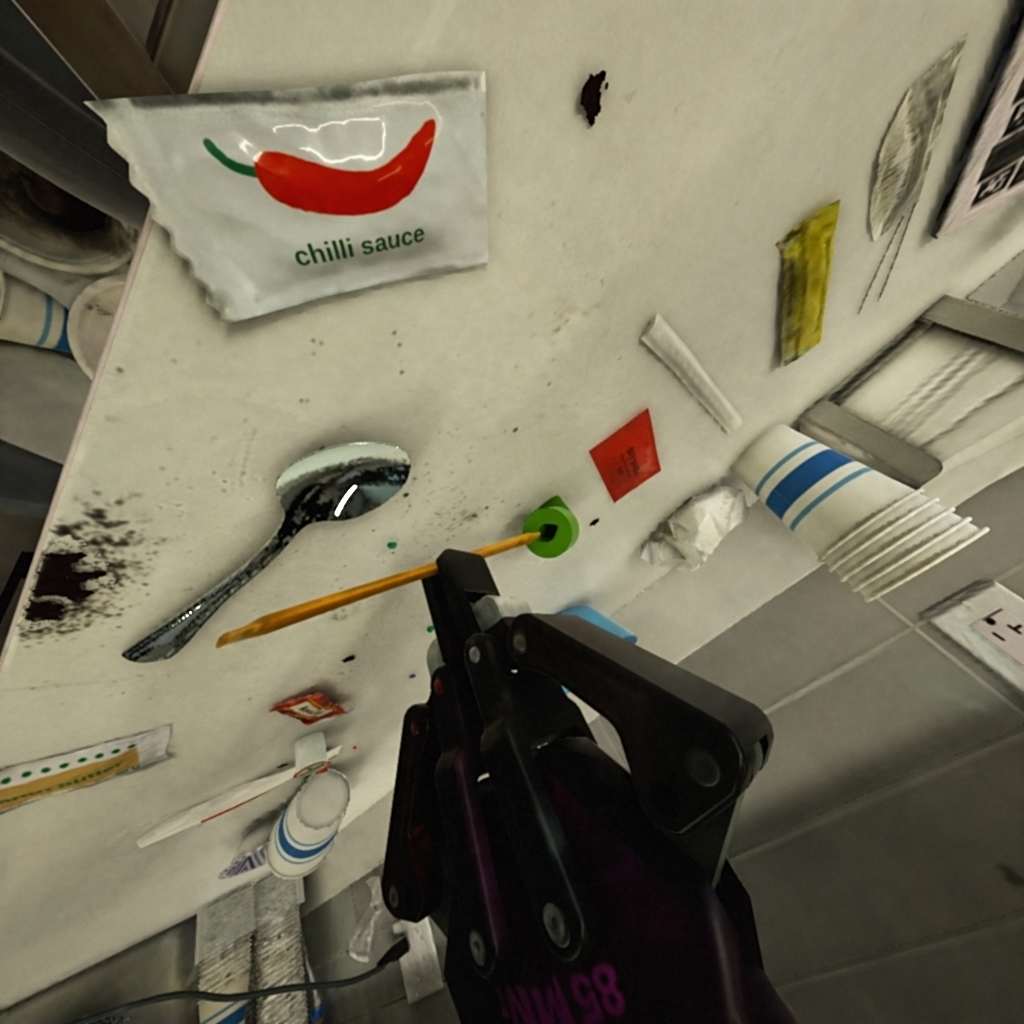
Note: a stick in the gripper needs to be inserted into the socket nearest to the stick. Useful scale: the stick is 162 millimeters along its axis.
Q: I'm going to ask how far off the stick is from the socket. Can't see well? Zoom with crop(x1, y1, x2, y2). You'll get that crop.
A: crop(490, 480, 590, 580)
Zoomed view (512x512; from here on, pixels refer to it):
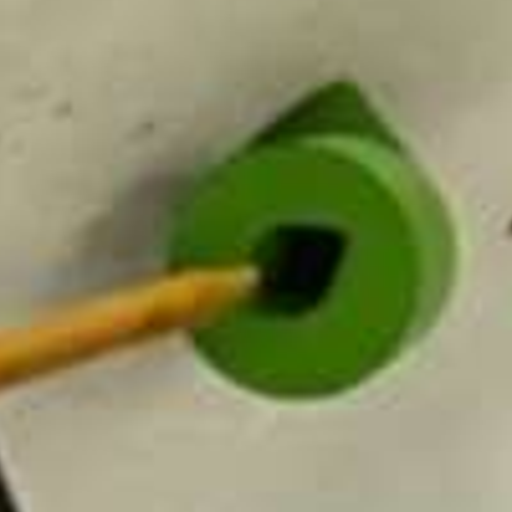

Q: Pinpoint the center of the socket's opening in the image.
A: (290, 271)

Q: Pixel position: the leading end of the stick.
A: (228, 287)

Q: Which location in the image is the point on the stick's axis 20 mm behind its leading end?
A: (152, 312)

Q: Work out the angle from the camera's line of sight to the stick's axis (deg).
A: 27

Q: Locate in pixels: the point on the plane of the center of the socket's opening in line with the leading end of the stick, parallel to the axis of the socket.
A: (252, 279)

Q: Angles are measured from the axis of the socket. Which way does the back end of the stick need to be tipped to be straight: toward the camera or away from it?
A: The back end needs to be tipped toward the camera.

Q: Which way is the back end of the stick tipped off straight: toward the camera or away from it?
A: The back end is tipped away from the camera.

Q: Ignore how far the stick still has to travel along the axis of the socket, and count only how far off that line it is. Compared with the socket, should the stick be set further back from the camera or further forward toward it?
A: Further forward

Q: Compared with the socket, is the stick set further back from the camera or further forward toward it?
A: Further back
